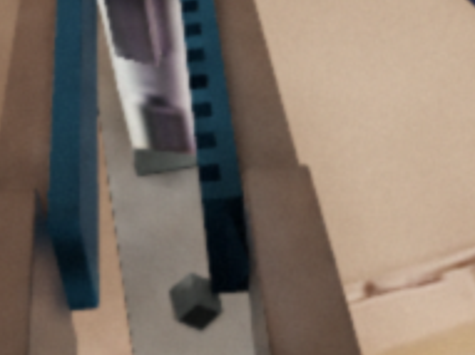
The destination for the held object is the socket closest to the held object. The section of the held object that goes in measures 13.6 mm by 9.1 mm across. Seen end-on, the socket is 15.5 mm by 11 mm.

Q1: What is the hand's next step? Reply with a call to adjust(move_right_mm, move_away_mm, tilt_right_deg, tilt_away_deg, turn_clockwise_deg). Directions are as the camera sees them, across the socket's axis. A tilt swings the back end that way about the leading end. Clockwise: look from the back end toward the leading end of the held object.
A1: adjust(-0.6, -0.3, -1, 1, -17)
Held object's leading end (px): (168, 132)
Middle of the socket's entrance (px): (167, 145)
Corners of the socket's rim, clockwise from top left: (128, 127), (199, 115), (209, 164), (135, 177)
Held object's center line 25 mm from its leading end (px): (161, 87)
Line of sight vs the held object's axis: 19°
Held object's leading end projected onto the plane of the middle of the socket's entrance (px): (170, 144)
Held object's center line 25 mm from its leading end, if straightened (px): (159, 86)
